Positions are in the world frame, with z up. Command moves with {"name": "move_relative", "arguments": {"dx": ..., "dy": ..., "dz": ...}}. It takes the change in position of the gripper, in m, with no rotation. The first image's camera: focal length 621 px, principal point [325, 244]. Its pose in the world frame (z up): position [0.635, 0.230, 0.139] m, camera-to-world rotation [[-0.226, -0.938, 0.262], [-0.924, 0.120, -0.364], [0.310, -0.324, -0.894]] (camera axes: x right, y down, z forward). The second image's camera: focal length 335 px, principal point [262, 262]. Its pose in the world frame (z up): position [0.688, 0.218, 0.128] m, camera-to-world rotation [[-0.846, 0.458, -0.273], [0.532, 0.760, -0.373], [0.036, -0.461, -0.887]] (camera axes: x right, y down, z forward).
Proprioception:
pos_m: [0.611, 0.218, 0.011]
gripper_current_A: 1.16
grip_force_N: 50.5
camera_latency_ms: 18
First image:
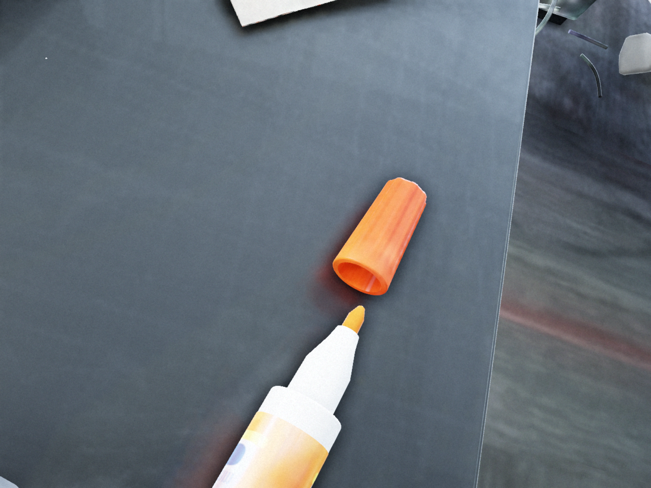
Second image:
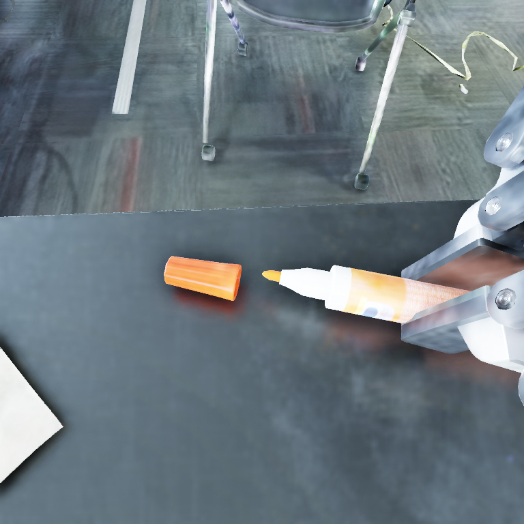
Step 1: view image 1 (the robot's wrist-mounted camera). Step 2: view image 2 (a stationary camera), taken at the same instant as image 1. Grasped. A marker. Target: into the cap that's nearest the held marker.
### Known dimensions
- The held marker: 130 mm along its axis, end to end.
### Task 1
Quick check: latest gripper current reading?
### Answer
1.16 A
